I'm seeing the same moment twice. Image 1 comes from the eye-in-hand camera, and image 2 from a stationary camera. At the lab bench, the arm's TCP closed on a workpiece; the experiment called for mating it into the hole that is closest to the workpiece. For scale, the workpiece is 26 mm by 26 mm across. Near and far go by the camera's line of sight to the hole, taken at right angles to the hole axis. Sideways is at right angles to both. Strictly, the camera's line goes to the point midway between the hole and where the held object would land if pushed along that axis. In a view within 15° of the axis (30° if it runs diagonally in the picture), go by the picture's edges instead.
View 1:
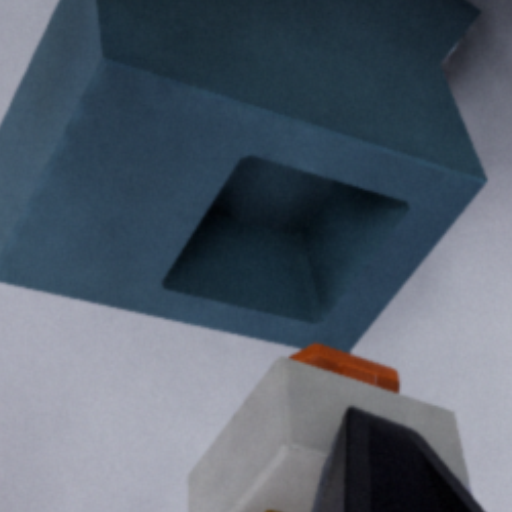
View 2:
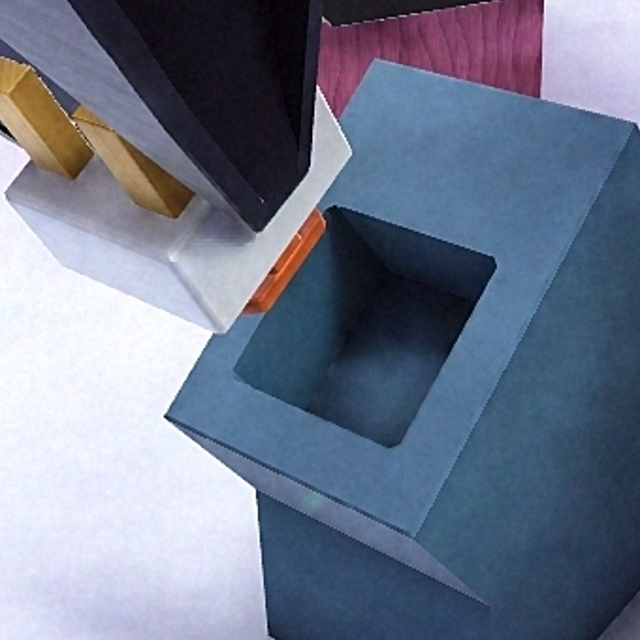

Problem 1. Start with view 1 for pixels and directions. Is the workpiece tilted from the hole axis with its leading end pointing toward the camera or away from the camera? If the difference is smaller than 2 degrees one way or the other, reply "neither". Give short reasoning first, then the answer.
If it were straight, the workpiece would be seen about 54° from end-on
It's seen about 50° from end-on
Its rear end leans 54 - 50 = 4° toward the camera, so its leading end points away from the camera
Final answer: away
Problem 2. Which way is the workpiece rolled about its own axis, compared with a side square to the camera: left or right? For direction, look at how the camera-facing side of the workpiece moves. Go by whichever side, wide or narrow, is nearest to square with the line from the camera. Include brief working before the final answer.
Across its leading end, its midline runs from (262, 387) to (367, 419)
Square to the camera, that would run from (255, 410) to (376, 397)
So it's rolled about 33° right
Final answer: right
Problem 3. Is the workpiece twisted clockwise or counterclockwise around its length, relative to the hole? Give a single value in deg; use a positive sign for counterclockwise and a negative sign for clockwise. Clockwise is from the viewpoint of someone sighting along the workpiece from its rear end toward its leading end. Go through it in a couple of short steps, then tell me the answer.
Across its leading end, its midline runs from (262, 387) to (367, 419)
Matched to the hole, that would run from (262, 387) to (367, 419)
So it's rolled about 0°
Final answer: 0
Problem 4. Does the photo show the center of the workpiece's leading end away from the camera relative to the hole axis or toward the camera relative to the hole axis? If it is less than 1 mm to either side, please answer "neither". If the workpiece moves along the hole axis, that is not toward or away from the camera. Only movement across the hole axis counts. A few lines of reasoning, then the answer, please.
View 1: leading end at (315, 403), hole at (284, 246)
View 2: leading end at (228, 244), hole at (360, 319)
Let g be the gap along the axis, d the offset away from view 1's camera, and s the offset to the right in view 1
s ≈ -0.7 mm
In view 1 it looks 21.3 mm out along the axis: 0.73 g + 0.69 d = 21.3
In view 2 it looks -5.5 mm across the axis (right is positive): -0.86 d - 0.5 s = -5.5
Solving: g = 22.7 mm, d = 6.8 mm
Final answer: away
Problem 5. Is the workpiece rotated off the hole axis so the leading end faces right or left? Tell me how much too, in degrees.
right, 5 degrees
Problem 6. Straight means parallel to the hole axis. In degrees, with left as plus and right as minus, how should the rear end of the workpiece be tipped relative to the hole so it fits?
-5°
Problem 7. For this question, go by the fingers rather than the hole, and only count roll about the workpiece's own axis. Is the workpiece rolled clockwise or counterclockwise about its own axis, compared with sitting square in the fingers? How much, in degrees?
clockwise, 1 degree
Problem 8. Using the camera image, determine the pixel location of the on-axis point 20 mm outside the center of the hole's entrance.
(310, 355)
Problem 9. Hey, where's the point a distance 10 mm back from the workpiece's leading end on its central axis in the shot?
(322, 464)
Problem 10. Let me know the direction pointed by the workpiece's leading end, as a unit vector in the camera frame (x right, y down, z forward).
[-0.08, -0.67, 0.74]
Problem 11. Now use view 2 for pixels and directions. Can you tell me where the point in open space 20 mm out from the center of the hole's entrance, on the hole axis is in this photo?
(292, 244)
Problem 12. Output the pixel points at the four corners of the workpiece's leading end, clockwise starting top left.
(199, 168), (338, 216), (260, 329), (123, 270)
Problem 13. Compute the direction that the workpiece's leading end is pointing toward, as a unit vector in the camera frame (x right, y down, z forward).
[0.38, 0.56, 0.74]
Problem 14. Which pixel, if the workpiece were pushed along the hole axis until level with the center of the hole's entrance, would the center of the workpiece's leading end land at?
(311, 329)
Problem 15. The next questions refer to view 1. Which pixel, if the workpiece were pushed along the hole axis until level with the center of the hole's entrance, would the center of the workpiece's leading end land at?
(287, 278)
